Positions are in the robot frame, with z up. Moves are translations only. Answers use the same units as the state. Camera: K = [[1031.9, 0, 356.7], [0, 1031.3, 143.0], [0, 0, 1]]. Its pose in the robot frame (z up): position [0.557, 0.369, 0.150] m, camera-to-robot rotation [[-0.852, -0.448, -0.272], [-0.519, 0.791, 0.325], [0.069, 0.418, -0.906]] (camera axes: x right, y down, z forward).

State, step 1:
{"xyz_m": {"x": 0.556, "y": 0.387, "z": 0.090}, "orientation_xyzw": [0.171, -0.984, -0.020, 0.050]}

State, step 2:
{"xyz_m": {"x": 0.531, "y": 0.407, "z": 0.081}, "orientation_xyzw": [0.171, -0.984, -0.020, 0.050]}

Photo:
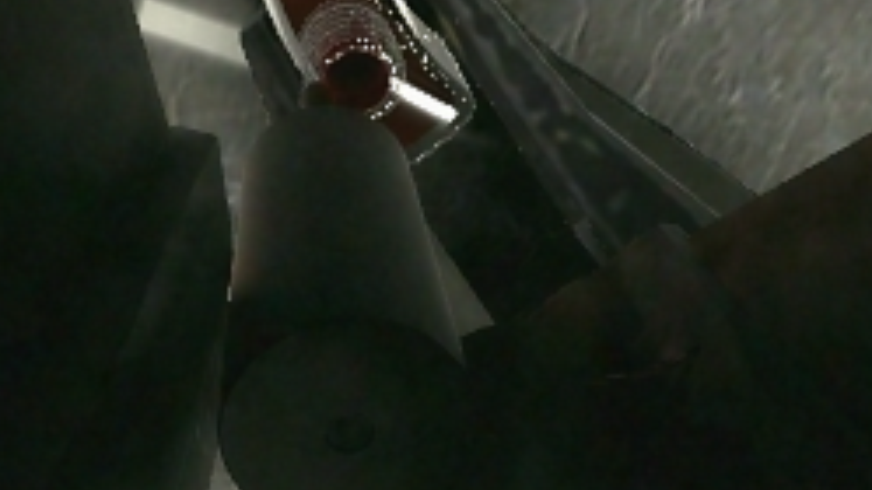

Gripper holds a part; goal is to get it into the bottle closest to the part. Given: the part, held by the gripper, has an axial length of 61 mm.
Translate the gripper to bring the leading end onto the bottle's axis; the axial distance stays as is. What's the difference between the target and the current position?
{"x": -0.004, "y": -0.003, "z": 0.000}
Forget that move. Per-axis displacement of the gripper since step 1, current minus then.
{"x": -0.025, "y": 0.020, "z": -0.009}
